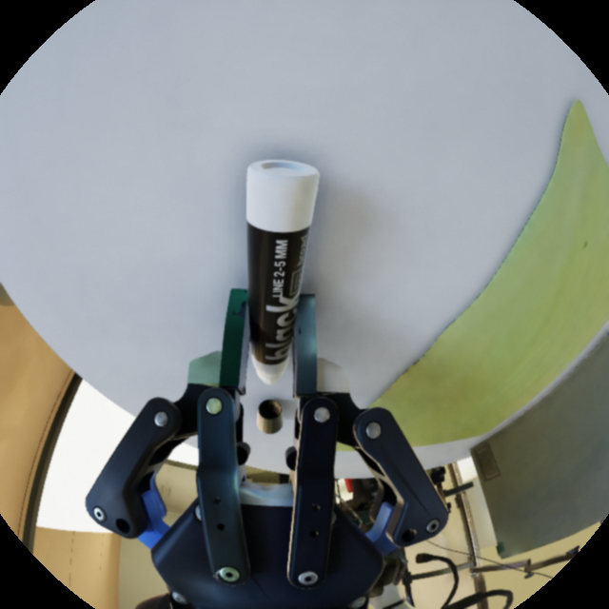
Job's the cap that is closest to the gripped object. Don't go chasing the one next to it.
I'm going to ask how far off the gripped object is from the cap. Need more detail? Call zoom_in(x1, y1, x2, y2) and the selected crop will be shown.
zoom_in(170, 280, 320, 430)
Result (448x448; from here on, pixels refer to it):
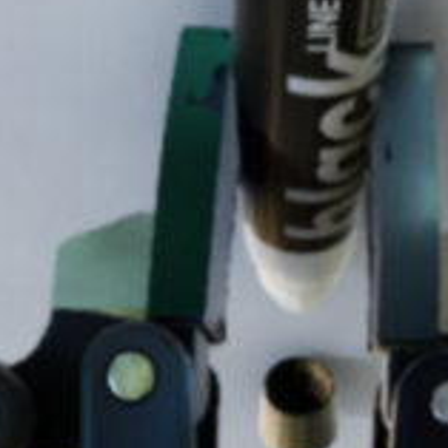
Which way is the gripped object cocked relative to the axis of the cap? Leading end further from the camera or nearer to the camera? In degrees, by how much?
5° further
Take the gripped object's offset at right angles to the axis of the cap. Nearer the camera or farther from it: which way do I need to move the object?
Farther from it.
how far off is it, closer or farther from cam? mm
closer, 2.2 mm
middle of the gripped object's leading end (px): [297, 294]
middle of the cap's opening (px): [298, 385]
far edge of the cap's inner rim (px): [298, 358]
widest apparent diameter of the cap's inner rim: 64 px
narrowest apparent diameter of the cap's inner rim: 55 px
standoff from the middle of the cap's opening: 41.4 mm
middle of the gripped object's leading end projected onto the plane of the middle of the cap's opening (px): [297, 394]
